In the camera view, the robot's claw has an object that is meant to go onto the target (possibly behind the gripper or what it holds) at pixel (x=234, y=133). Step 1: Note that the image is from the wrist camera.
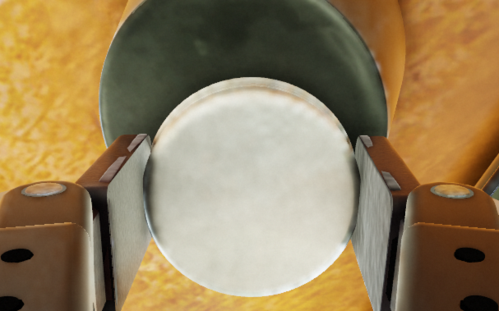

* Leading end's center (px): x=251, y=181

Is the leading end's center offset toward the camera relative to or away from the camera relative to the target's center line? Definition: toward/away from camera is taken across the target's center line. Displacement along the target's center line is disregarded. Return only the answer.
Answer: Away
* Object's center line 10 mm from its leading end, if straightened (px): x=243, y=210

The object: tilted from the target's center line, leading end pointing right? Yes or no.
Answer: No

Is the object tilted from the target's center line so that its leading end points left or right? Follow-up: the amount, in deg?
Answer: Left, 4°
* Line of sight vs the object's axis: 18°
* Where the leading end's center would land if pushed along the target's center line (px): x=260, y=150
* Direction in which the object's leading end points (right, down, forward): [-0.01, -0.29, 0.96]

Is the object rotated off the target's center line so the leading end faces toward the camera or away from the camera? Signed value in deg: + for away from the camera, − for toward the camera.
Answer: +19

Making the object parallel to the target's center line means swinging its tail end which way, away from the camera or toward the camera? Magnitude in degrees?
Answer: Away, 19°
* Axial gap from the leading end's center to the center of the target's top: 12.2 mm
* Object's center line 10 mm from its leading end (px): x=251, y=197
